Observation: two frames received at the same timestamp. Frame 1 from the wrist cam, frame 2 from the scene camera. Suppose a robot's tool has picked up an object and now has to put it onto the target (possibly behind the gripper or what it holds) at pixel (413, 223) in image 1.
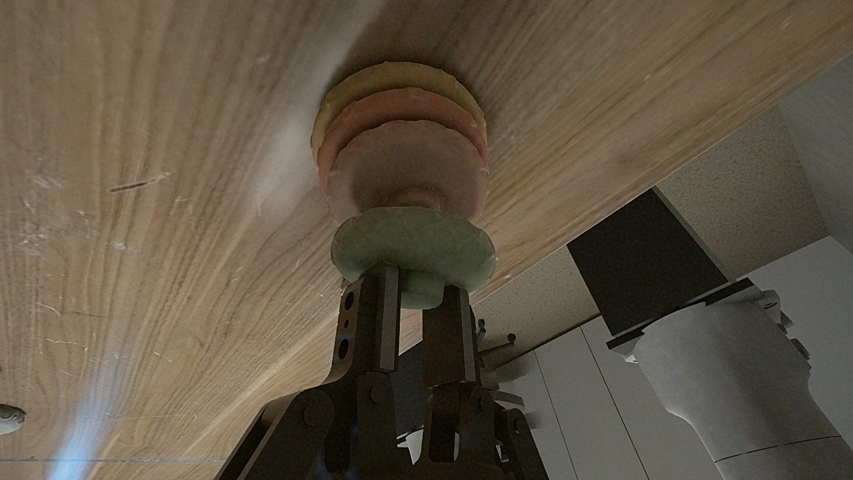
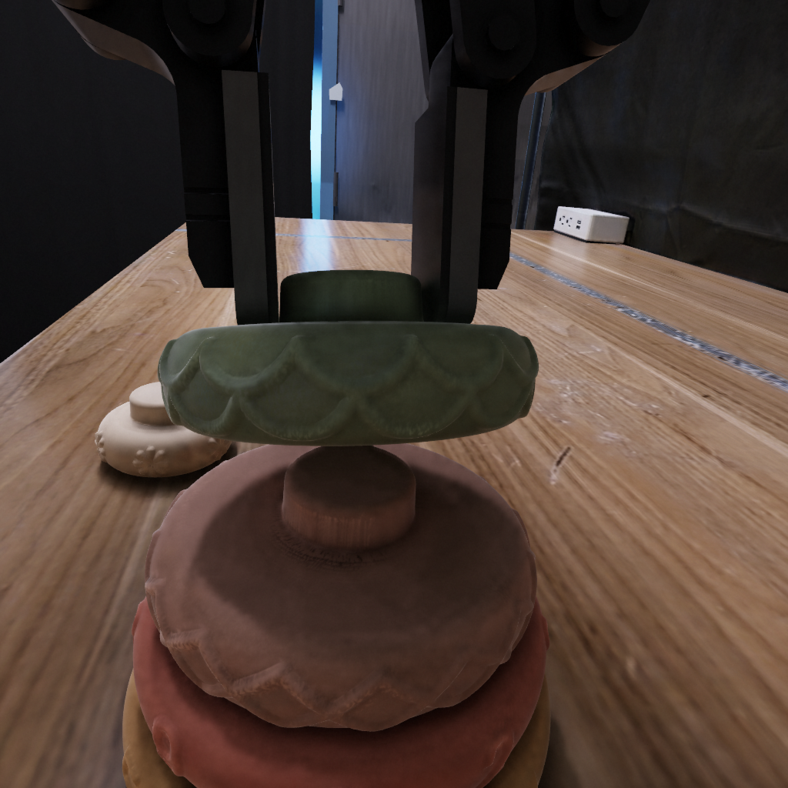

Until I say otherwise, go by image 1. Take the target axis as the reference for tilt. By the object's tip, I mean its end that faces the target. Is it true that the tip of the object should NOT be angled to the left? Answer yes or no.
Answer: no
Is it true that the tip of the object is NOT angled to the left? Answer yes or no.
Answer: yes
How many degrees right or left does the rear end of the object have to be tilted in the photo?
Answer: 12° right.
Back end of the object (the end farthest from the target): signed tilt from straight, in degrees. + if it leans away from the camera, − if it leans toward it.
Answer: 15°
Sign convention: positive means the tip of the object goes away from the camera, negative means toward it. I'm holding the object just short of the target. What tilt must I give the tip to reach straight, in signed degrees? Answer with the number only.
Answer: 15
